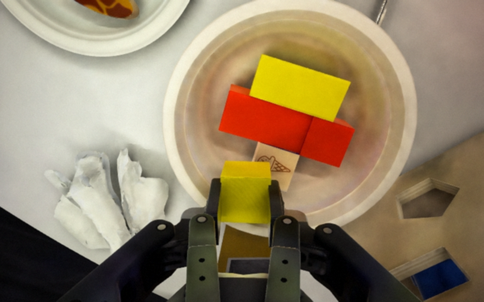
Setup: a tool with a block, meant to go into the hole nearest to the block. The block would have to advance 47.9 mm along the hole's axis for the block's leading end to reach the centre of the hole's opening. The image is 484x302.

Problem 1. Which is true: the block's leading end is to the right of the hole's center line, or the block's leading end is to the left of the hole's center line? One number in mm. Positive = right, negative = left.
-0.3
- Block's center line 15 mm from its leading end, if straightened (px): (243,191)
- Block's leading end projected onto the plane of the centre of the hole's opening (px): (250,270)
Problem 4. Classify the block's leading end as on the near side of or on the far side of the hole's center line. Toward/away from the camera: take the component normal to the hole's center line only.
Far side
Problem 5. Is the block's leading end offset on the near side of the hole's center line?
No
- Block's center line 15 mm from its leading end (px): (246,190)
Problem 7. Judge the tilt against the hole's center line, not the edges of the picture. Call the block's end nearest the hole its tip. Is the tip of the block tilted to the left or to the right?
The tip is tilted to the left.
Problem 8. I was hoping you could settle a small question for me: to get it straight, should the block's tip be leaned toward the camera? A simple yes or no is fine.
No
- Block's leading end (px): (245,211)
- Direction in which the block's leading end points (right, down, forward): [-0.02, 0.96, 0.29]
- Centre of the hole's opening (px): (251,274)
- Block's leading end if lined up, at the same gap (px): (246,215)
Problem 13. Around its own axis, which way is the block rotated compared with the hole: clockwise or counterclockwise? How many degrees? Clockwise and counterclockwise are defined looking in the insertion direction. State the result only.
2° counterclockwise
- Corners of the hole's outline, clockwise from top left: (230,259), (273,259), (274,292), (225,292)
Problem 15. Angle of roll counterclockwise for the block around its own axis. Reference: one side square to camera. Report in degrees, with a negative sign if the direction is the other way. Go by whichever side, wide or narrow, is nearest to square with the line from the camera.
-2
